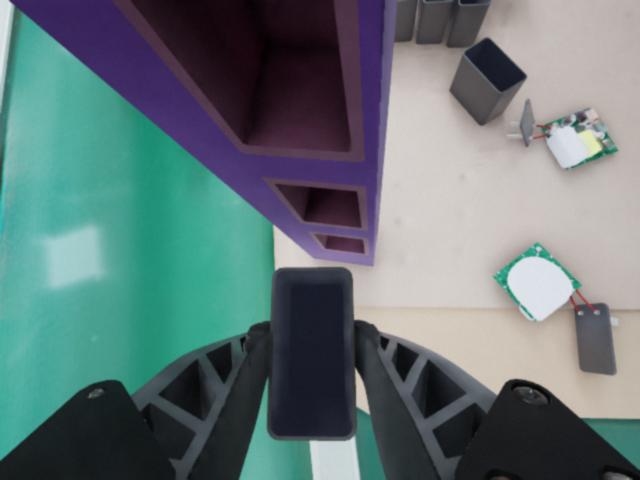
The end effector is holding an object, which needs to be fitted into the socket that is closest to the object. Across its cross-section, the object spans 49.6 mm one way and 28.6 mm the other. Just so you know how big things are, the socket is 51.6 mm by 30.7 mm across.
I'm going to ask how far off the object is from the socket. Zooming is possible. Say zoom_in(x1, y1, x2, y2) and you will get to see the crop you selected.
zoom_in(120, 80, 480, 440)
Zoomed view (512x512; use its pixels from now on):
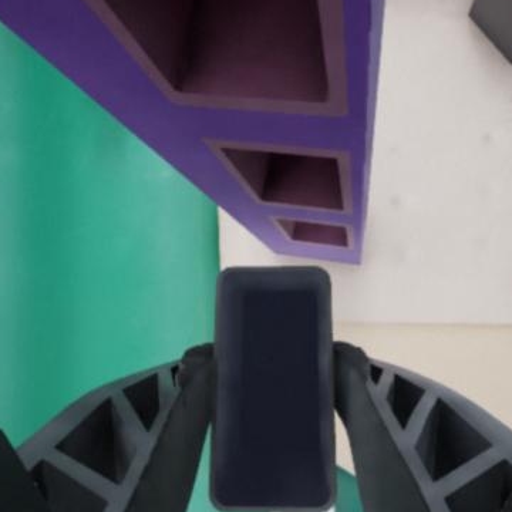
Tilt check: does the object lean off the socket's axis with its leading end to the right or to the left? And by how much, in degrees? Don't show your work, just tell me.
Left, 9 deg
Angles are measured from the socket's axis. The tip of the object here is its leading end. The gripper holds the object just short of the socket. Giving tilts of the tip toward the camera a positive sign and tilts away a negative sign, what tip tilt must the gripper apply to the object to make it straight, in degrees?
+3°
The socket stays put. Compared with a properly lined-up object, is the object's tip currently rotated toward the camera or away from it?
The tip is rotated 3° away from the camera.
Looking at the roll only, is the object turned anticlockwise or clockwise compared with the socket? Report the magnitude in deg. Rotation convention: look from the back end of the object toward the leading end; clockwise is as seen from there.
Clockwise, 8 deg
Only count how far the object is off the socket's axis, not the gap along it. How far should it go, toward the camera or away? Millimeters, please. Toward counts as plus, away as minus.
+3 mm
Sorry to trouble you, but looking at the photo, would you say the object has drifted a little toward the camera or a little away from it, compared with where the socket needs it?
away
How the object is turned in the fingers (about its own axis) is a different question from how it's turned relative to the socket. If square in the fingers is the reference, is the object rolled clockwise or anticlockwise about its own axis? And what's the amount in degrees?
Anticlockwise, 1 deg
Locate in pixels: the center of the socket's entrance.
(291, 184)
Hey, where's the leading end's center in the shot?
(277, 278)
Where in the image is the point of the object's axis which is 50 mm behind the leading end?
(277, 459)
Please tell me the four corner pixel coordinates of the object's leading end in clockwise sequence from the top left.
(220, 266), (326, 265), (317, 287), (243, 287)
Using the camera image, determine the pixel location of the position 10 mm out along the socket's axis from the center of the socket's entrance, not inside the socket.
(286, 215)
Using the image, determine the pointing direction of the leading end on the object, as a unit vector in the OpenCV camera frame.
[0.00, -0.97, 0.24]
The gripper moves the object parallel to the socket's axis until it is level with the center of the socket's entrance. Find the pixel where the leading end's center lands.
(292, 187)
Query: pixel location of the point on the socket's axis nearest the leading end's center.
(276, 277)
